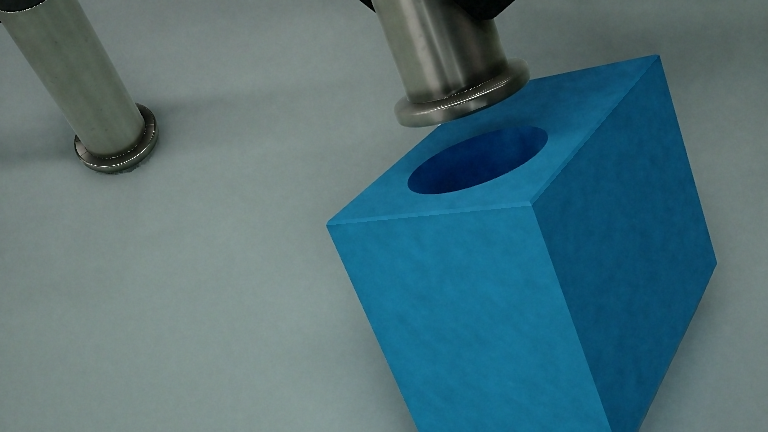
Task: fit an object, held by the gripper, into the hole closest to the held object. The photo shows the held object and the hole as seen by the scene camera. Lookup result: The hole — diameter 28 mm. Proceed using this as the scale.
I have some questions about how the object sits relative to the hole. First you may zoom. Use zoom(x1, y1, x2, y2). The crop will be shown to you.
zoom(370, 0, 640, 270)
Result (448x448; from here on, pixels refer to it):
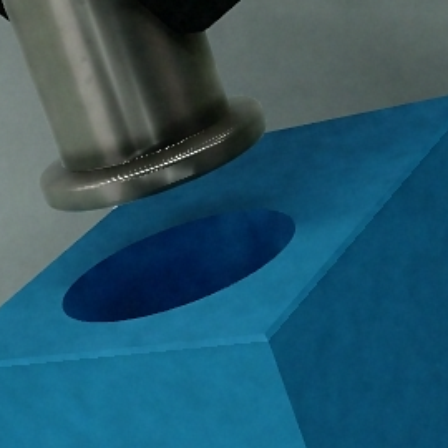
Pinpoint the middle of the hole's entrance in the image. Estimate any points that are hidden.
(176, 263)
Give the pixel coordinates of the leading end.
(155, 165)
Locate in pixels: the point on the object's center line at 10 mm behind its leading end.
(126, 81)
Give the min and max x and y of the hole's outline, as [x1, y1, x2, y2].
[62, 209, 294, 322]
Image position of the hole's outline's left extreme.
(62, 306)
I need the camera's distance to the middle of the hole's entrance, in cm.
16.4 cm
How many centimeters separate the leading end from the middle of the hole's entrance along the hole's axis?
1.1 cm
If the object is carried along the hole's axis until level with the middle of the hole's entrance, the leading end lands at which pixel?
(188, 256)
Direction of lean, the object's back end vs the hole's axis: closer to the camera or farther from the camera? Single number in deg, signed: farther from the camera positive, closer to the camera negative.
1.0
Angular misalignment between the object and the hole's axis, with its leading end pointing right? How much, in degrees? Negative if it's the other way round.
-1.0
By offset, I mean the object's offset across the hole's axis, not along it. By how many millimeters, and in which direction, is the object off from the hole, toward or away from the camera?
1 mm away from the camera
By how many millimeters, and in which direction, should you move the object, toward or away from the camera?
1 mm toward the camera
